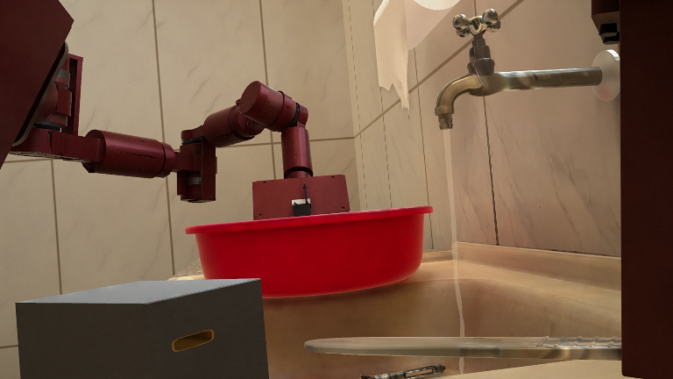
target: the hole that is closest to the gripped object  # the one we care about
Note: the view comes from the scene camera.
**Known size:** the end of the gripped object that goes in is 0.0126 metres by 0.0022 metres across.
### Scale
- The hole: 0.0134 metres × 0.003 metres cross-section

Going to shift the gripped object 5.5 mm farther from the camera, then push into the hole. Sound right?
Not yet. That move goes the wrong way. Swing the gripped object's rear end 3° closer to the camera, pivoting on its leading end. Shift the gripped object 5.5 mm closer to the camera. Then slide it straight in.
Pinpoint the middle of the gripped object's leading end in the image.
(306, 344)
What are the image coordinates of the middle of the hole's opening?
(193, 340)
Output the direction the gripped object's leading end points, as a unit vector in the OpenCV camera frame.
[-0.87, 0.11, 0.49]
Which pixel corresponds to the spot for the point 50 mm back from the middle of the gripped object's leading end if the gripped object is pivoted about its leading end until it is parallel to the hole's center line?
(513, 354)
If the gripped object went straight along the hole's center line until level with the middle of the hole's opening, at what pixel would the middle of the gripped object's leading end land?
(208, 339)
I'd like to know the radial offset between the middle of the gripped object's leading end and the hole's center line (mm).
5.5 mm
